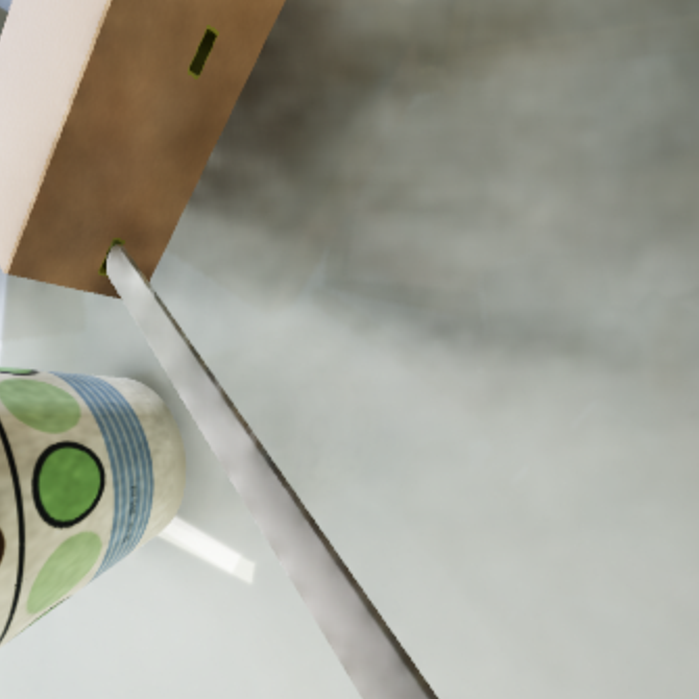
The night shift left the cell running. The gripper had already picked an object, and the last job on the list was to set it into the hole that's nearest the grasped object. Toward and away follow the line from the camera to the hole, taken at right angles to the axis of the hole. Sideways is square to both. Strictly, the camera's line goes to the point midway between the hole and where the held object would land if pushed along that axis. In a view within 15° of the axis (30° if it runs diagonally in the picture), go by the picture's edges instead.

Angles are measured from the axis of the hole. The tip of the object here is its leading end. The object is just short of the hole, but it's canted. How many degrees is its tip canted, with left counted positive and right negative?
-5°
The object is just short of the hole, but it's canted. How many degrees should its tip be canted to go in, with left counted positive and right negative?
+5°
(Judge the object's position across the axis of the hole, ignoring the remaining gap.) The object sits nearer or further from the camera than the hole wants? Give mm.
Nearer, 4.9 mm.
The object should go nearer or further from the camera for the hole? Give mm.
Further, 4.9 mm.
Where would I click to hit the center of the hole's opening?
(111, 257)
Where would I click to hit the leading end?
(111, 254)
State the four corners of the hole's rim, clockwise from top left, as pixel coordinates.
(113, 239), (123, 242), (109, 274), (99, 271)
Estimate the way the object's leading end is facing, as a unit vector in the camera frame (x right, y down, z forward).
[-0.47, -0.59, 0.66]
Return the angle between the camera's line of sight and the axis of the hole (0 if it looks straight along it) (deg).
35°
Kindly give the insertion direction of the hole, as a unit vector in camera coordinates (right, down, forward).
[-0.55, -0.54, 0.64]
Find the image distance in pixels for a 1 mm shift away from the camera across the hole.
4.2
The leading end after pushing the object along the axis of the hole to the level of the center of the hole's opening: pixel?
(98, 240)
